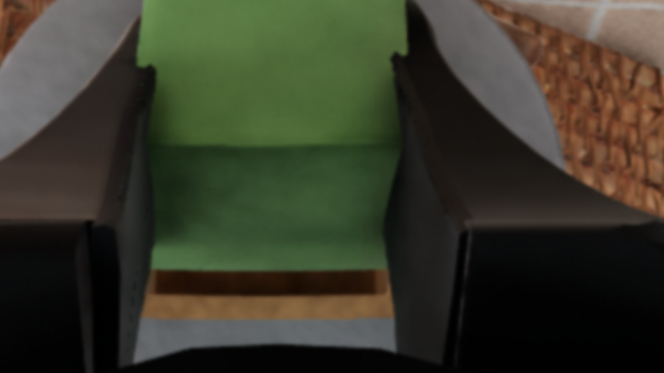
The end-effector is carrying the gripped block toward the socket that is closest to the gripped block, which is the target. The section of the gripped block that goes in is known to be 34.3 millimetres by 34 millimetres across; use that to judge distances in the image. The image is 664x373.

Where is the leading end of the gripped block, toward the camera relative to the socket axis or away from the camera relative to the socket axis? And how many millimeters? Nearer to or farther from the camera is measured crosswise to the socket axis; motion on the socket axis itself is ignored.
toward, 2 mm
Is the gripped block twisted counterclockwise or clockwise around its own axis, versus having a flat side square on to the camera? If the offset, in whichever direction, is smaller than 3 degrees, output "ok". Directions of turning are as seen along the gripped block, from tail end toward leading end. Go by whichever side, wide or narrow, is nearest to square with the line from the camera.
ok
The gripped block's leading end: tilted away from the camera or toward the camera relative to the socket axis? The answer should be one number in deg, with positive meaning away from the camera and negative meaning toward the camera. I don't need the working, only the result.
-10
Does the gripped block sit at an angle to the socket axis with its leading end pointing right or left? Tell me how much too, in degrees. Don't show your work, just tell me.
right, 2 degrees
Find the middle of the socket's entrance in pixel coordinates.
(270, 178)
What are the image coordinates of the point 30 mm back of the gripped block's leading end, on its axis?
(274, 47)
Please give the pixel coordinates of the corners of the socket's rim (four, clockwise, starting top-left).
(159, 68), (384, 72), (389, 296), (143, 295)
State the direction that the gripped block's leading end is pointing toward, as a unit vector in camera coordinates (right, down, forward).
[-0.07, 0.64, 0.76]
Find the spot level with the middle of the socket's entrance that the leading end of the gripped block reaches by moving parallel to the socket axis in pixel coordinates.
(273, 191)
